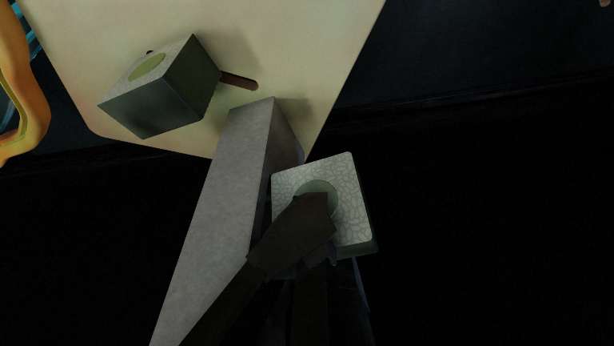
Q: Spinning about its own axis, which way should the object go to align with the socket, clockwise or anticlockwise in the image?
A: It should go clockwise.

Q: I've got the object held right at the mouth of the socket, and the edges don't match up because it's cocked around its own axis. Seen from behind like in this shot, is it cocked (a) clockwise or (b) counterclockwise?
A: b

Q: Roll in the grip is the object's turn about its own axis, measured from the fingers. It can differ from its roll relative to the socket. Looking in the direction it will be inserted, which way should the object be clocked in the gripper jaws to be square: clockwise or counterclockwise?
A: Clockwise

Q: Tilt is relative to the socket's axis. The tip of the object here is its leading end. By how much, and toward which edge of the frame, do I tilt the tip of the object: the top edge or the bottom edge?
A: 5° toward the top edge
